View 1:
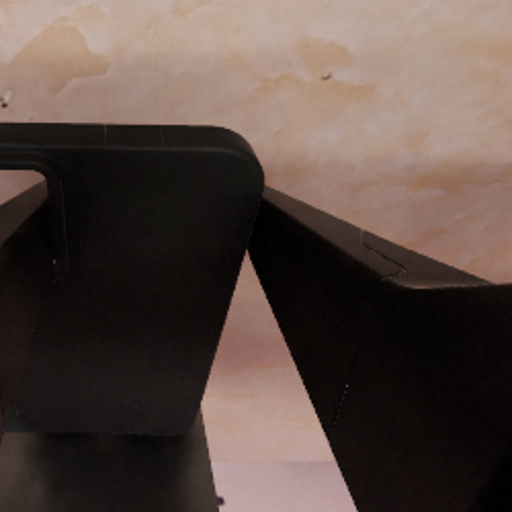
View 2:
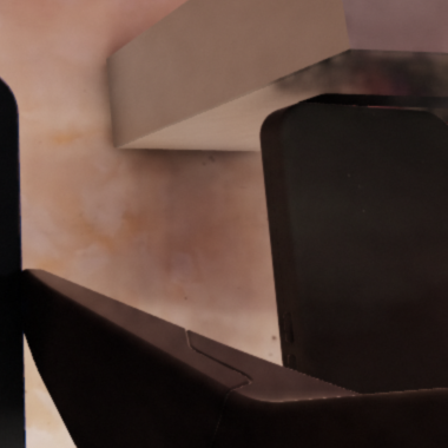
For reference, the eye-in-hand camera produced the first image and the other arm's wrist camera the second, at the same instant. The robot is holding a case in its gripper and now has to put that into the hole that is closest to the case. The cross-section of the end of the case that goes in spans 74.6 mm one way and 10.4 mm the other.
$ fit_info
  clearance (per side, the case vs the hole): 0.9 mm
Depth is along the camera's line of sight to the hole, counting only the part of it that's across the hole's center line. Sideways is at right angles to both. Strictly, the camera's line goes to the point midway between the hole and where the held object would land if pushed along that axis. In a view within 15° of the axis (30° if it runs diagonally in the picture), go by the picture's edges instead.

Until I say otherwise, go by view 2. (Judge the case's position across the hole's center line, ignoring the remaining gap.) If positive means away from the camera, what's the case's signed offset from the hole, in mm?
-20.1 mm
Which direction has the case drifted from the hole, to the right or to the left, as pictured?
It has drifted to the left.
